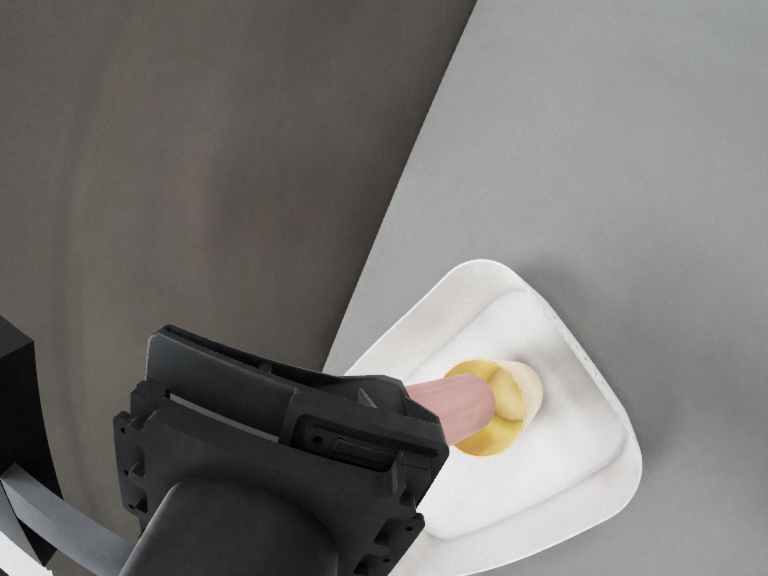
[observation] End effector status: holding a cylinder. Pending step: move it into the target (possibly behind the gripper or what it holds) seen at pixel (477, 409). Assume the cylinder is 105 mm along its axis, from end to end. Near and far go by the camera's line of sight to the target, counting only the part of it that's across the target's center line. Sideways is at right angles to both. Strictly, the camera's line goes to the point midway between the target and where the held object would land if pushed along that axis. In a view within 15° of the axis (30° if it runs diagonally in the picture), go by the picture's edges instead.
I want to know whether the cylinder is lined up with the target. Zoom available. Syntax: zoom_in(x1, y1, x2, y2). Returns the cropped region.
zoom_in(380, 300, 570, 490)
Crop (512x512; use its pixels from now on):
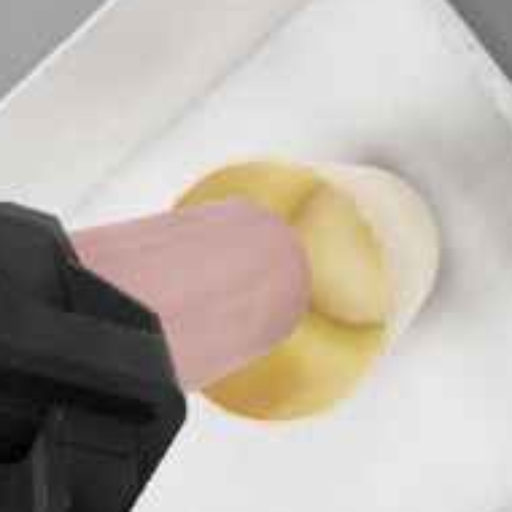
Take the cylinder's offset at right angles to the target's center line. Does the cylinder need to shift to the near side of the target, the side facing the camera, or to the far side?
near
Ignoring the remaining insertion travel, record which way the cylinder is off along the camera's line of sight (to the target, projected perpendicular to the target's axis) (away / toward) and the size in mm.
Away, 2.6 mm
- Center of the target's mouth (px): (261, 294)
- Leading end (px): (238, 277)
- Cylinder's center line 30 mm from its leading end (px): (180, 298)
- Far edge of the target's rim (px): (158, 334)
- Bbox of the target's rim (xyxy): [150, 163, 386, 421]
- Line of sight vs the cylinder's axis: 30°
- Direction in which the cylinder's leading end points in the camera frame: [0.66, 0.09, 0.75]
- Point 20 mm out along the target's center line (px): (225, 309)
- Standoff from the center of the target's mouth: 3.9 mm
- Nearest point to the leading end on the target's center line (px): (254, 297)
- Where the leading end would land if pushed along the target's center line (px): (244, 274)
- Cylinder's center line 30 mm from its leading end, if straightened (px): (179, 298)
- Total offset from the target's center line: 7.4 mm
